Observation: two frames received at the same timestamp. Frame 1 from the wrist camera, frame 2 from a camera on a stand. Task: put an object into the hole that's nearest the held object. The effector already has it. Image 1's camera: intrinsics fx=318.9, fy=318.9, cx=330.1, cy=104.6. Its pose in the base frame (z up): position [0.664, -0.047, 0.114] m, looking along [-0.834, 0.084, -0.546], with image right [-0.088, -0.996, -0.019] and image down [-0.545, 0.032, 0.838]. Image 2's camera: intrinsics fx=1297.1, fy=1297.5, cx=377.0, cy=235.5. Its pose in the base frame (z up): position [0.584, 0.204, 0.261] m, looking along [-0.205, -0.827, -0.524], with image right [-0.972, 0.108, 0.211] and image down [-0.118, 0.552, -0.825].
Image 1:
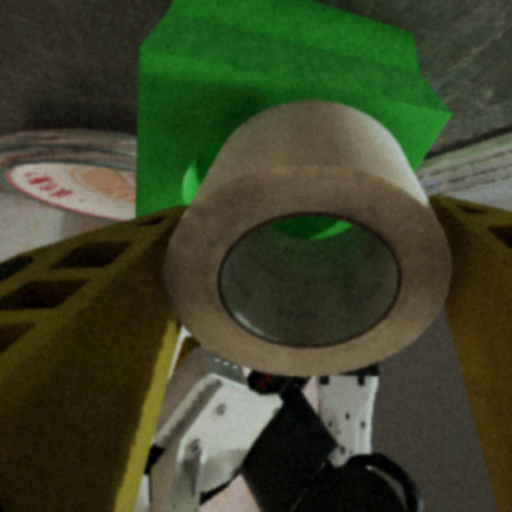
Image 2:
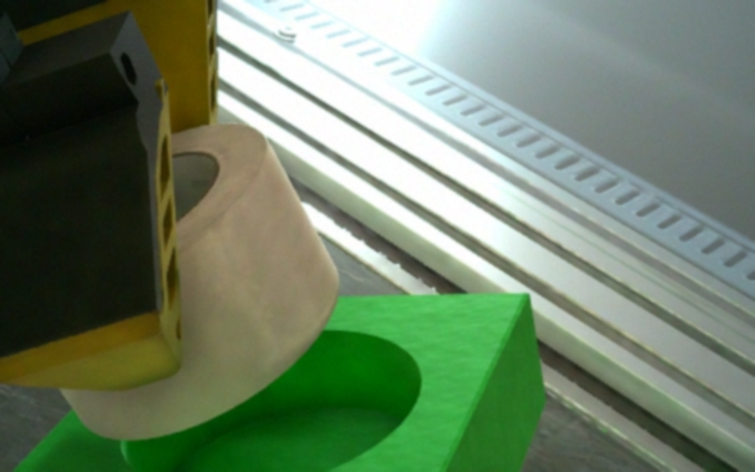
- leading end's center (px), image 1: (312, 191)
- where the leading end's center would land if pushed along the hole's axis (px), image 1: (308, 166)
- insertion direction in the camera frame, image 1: [-0.15, -0.56, 0.82]
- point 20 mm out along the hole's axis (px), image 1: (277, 241)
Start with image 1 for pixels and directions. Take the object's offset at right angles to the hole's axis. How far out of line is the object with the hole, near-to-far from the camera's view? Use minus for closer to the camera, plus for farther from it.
-13.4 mm
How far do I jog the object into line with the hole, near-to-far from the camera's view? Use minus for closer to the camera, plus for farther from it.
+13.4 mm
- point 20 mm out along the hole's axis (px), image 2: (251, 323)
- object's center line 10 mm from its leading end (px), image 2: (187, 304)
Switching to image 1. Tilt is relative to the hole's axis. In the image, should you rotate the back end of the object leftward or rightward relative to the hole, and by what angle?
Rightward, 6°
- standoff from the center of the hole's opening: 11.9 mm
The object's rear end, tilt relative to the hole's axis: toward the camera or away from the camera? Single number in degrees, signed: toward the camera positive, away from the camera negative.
13
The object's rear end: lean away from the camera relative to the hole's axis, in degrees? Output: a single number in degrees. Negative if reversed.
-13
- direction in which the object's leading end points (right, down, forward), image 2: [0.40, 0.80, 0.45]
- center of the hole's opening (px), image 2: (271, 403)
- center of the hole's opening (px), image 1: (276, 194)
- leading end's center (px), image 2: (207, 338)
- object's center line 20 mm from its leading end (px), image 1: (311, 234)
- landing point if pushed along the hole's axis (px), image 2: (219, 383)
